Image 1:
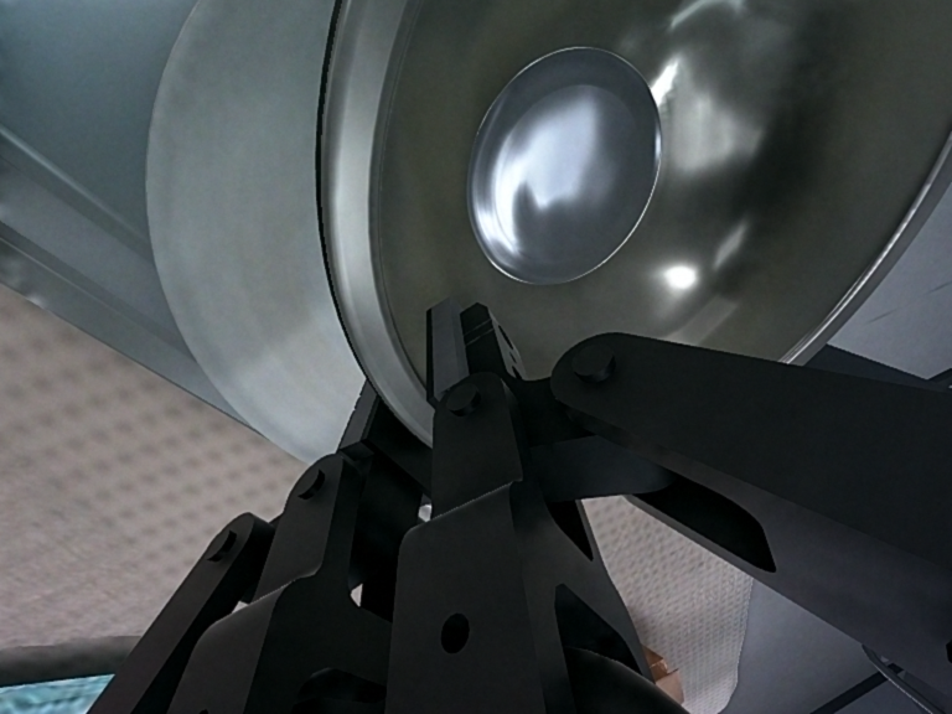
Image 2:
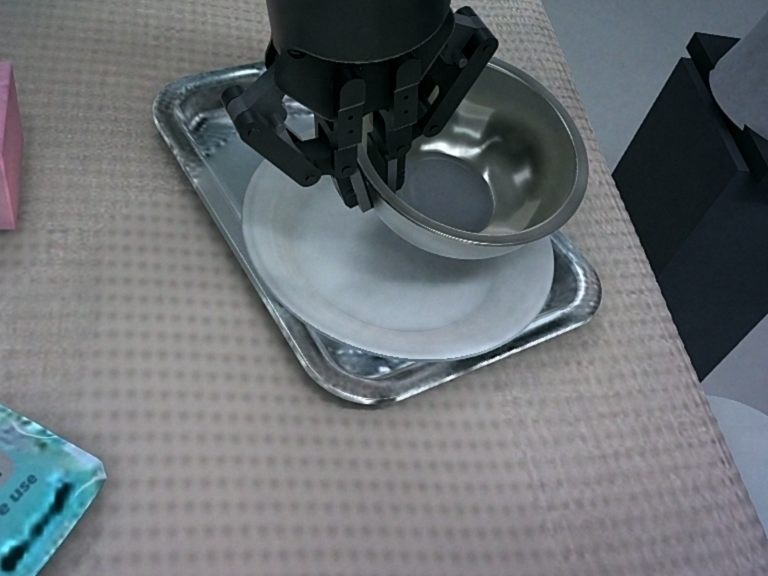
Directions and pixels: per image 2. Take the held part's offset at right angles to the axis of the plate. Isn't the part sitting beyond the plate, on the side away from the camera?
Yes
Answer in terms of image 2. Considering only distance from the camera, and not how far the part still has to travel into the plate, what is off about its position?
It is too far from the camera
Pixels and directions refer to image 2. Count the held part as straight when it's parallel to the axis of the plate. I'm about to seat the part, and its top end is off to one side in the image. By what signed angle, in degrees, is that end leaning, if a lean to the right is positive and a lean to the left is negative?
3°
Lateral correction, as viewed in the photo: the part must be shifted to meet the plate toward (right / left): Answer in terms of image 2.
Left
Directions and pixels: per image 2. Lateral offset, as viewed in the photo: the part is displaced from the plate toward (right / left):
Right
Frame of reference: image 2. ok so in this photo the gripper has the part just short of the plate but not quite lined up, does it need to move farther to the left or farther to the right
farther to the left
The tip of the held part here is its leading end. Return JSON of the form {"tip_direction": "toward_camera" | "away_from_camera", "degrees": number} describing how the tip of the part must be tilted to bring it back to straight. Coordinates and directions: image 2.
{"tip_direction": "toward_camera", "degrees": 8}
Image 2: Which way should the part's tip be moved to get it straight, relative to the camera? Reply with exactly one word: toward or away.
toward
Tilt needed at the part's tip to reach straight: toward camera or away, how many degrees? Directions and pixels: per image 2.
Toward, 8°
